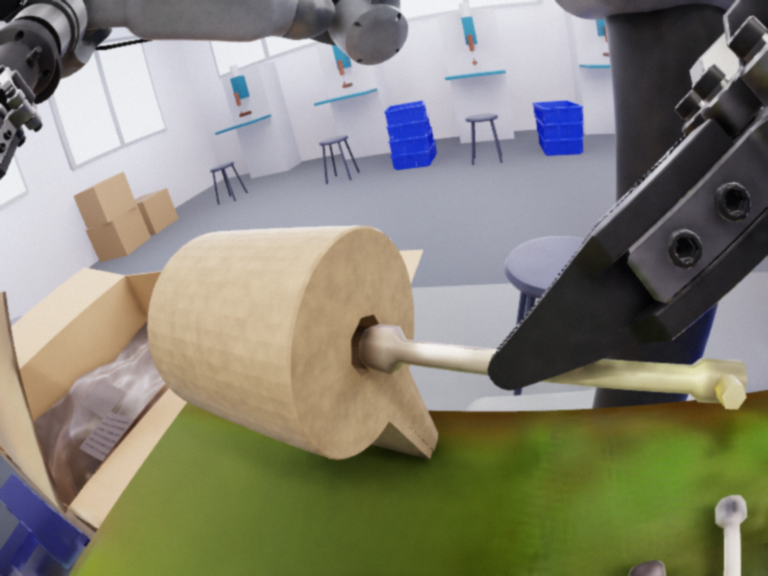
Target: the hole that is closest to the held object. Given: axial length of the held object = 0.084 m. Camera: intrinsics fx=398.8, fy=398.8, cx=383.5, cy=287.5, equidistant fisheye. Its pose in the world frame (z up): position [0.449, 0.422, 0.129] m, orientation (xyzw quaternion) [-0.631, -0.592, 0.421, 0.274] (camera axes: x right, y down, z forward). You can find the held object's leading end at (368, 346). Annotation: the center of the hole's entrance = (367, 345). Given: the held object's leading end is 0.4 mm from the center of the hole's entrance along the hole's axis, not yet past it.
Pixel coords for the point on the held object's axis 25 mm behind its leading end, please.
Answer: (471, 360)
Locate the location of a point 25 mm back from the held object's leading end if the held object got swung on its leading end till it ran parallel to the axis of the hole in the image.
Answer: (471, 360)
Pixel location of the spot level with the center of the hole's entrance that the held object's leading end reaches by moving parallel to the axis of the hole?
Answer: (367, 346)
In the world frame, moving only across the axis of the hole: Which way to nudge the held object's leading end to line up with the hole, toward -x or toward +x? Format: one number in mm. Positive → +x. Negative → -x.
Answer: 0
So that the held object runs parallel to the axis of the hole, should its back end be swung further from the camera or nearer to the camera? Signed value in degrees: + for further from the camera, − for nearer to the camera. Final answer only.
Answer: 1
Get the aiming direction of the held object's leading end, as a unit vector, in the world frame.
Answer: [-0.39, -0.92, -0.02]
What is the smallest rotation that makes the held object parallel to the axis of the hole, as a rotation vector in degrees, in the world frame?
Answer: [-1, 0, 1]
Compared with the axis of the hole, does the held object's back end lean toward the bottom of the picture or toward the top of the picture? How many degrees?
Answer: 0°
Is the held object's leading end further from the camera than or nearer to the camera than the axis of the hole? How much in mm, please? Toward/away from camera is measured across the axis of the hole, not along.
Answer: 0 mm
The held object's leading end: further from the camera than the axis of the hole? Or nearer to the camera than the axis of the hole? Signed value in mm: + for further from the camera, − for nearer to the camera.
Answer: 0
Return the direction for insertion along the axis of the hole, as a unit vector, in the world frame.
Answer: [-0.38, -0.92, 0.00]
